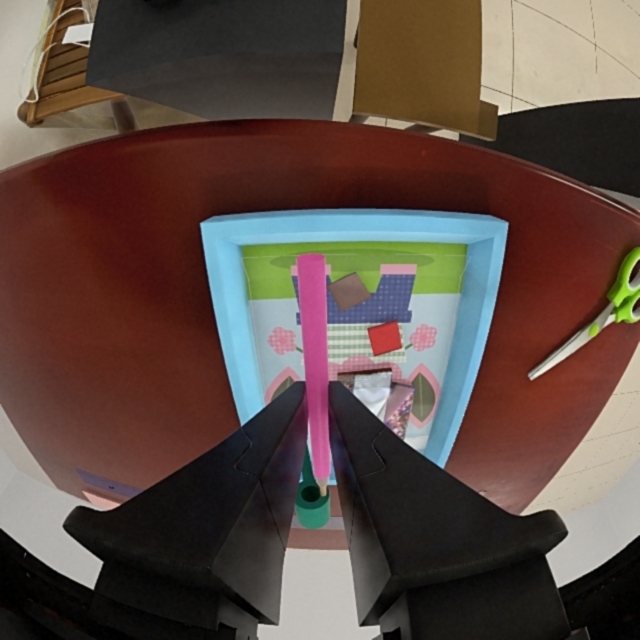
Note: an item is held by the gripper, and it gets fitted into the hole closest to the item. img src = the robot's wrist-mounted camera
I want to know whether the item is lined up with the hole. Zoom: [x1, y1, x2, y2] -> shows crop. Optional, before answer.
[260, 430, 360, 530]
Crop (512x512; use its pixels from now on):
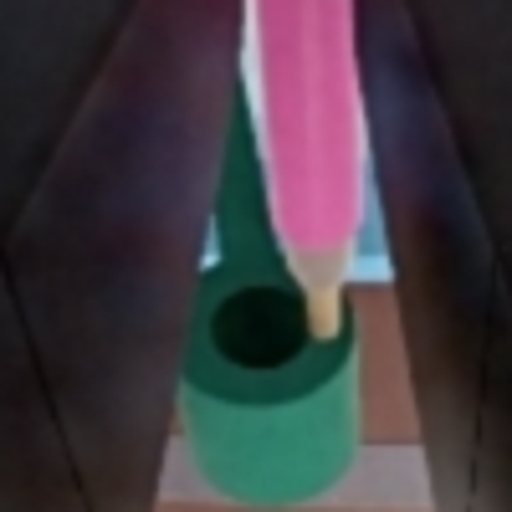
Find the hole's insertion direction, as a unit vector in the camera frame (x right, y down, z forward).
[0.04, 0.89, 0.46]
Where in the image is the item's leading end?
(324, 327)
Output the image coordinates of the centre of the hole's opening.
(260, 327)
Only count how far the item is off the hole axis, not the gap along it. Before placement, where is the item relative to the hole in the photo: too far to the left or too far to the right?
It's too far to the right.
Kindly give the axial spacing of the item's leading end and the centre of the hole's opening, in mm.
1 mm
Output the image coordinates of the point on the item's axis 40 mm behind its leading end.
(308, 54)
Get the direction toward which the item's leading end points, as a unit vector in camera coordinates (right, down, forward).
[0.04, 0.88, 0.47]
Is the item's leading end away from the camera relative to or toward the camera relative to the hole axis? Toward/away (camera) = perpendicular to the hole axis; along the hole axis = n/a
Toward
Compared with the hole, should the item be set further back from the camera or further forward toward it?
Further back
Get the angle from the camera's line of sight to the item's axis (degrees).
30.0°
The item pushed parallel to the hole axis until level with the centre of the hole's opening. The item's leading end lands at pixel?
(324, 330)
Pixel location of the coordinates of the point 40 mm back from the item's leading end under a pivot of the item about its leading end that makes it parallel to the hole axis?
(308, 51)
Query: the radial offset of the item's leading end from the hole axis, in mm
6 mm
